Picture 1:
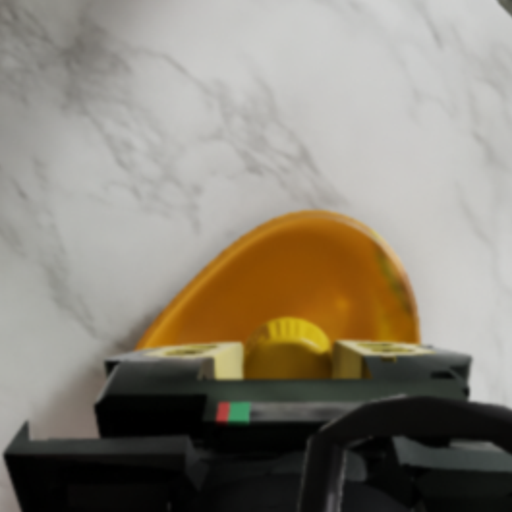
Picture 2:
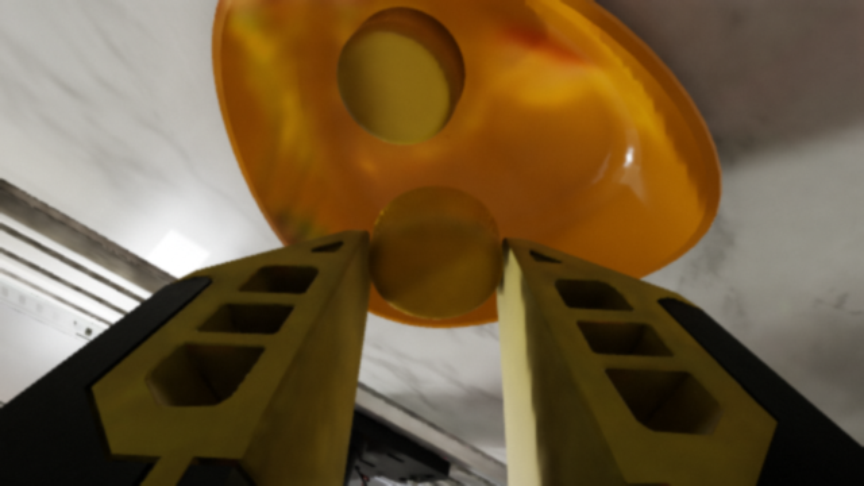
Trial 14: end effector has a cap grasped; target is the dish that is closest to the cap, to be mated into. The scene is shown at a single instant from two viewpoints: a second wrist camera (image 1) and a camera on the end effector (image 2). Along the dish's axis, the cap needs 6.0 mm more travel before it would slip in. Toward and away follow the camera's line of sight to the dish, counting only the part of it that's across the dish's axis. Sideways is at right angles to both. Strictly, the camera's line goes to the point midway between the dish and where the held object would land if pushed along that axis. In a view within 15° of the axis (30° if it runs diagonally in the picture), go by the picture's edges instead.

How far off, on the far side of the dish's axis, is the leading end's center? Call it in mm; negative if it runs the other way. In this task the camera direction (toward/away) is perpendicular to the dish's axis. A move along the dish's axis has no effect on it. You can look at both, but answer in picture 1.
-8.0
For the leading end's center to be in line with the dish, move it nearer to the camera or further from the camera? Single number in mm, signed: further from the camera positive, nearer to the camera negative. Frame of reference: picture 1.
8.0
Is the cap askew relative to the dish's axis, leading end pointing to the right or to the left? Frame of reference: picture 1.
Right
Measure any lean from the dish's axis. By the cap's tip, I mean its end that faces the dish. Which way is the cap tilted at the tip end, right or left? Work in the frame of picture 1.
Right
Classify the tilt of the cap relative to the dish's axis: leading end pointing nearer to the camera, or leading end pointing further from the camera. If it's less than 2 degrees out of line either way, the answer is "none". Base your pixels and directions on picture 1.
Nearer
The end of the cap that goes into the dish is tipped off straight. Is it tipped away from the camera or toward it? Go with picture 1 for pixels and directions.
toward
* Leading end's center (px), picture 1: [287, 355]
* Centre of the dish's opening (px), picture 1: [286, 370]
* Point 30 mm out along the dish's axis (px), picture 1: [304, 410]
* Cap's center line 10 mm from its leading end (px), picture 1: [287, 372]
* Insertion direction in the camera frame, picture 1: [-0.16, -0.44, 0.88]
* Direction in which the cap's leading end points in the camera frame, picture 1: [0.02, -0.61, 0.79]
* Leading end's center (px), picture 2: [436, 242]
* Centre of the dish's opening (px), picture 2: [439, 199]
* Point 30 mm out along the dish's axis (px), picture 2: [406, 299]
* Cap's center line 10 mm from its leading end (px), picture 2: [435, 268]
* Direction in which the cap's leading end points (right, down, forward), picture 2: [0.03, -0.57, 0.82]
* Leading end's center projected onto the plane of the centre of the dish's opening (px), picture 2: [441, 225]
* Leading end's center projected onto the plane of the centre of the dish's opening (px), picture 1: [284, 348]
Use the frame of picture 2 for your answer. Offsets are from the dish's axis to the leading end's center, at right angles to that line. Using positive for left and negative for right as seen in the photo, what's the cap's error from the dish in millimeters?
-2.3 mm
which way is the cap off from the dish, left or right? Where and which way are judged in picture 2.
right
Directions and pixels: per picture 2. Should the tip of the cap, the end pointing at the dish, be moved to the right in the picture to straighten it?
Yes
